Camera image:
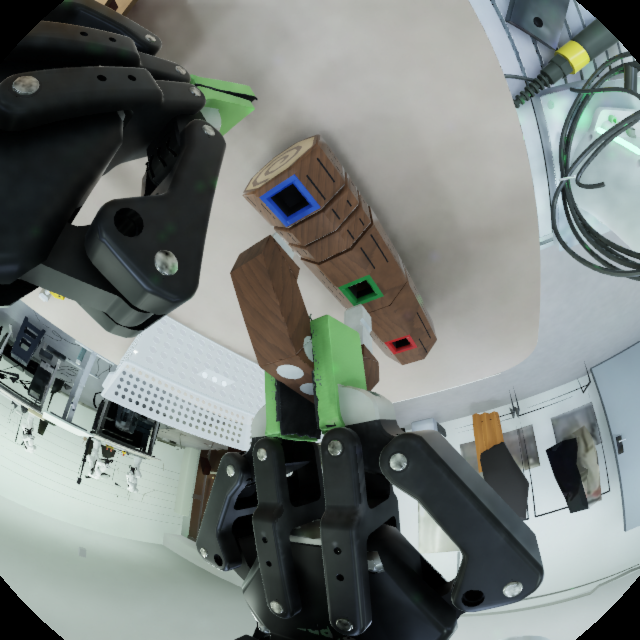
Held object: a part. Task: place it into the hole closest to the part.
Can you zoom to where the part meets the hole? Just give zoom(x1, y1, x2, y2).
zoom(290, 260, 390, 360)
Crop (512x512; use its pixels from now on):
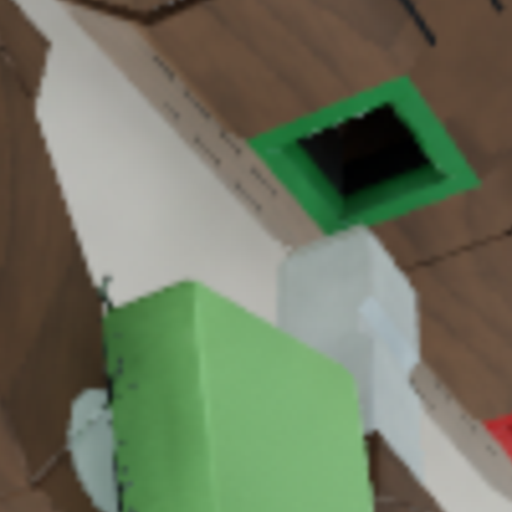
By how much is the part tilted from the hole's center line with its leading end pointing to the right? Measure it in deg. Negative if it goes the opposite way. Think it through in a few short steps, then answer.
Leading end at (347, 258)
10 mm back along its center line: (347, 321)
If it were straight, that would be at (350, 326)
The difference has a component of 2.9 px to the left
At about 8.89 px/mm, that's 2.9 / 8.89 = 0.3 mm
Its tail end leans asin(0.3 / 10) = 2° that way, so its leading end points to the right
Answer: 2
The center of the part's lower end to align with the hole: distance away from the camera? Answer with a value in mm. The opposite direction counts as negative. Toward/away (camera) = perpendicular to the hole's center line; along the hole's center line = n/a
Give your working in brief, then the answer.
Leading end at (347, 258), hole at (365, 162)
Gap along the axis ≈ 10.5 mm
Pushed straight in, it lands at (343, 191)
Its miss has a component of 27.7 px further from the camera
Scale that way ≈ 5.65 px/mm
Offset = 27.7 / 5.65 = 4.9 mm
Answer: -4.9
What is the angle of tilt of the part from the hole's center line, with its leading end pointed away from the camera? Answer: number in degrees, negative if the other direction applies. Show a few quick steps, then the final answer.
If it were straight, the part would be seen about 50° from end-on
It's seen about 46° from end-on
Its tail end leans 50 - 46 = 4° nearer to the camera, so its leading end points further from the camera
Answer: 4
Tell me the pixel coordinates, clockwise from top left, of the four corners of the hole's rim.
(284, 147), (392, 104), (444, 177), (341, 216)
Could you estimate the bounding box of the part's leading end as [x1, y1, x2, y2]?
[288, 216, 404, 297]
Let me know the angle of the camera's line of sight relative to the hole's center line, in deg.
47°
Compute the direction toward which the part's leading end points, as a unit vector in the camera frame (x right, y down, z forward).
[0.09, -0.74, 0.67]
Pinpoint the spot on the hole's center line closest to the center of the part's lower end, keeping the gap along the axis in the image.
(370, 229)
